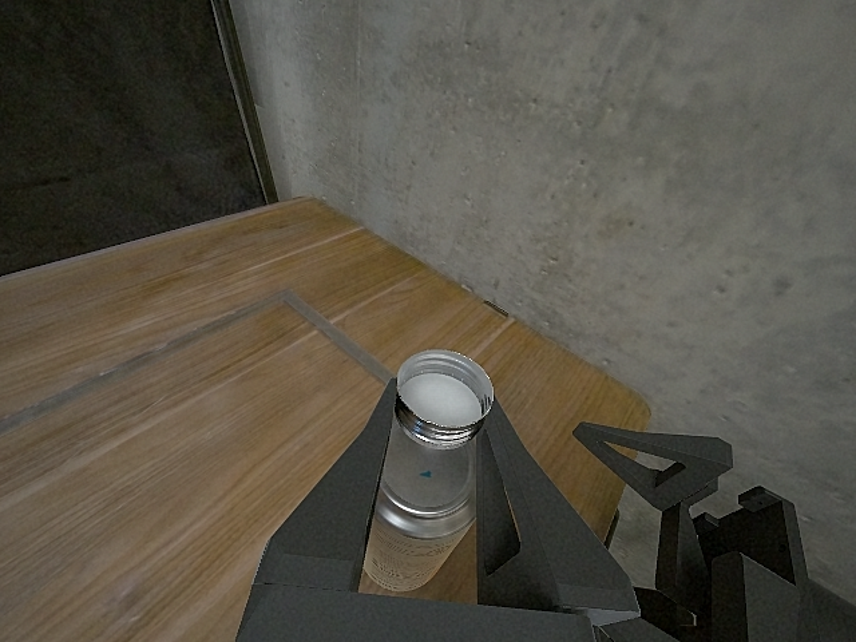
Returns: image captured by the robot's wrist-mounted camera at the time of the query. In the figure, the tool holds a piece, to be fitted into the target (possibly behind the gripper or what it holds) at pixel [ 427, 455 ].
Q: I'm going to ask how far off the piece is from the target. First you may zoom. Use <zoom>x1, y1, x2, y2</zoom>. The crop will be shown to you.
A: <zoom>290, 330, 550, 590</zoom>
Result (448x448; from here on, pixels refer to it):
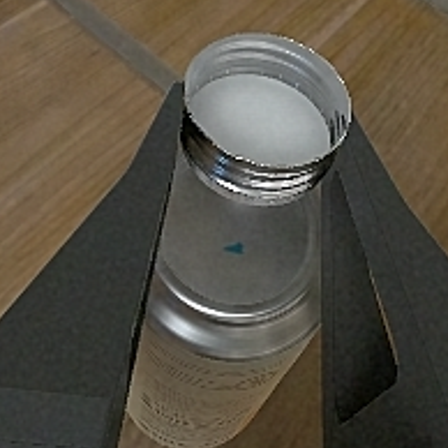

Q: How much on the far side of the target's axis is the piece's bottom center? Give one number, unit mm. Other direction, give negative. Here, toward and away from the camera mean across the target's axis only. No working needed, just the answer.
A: +5

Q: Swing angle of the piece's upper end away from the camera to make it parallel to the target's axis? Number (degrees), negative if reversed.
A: -5

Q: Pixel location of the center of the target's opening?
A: (236, 216)

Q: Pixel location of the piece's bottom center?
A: (254, 137)

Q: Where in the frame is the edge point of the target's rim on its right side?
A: (315, 243)

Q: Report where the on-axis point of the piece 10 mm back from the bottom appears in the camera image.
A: (262, 112)

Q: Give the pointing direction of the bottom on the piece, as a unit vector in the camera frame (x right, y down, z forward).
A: [-0.16, 0.77, 0.62]

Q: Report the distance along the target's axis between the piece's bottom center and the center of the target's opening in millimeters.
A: 31 mm

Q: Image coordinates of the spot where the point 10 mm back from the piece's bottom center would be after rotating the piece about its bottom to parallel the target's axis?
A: (261, 114)

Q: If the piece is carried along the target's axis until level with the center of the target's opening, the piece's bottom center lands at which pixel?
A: (237, 197)

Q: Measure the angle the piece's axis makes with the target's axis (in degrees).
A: 5
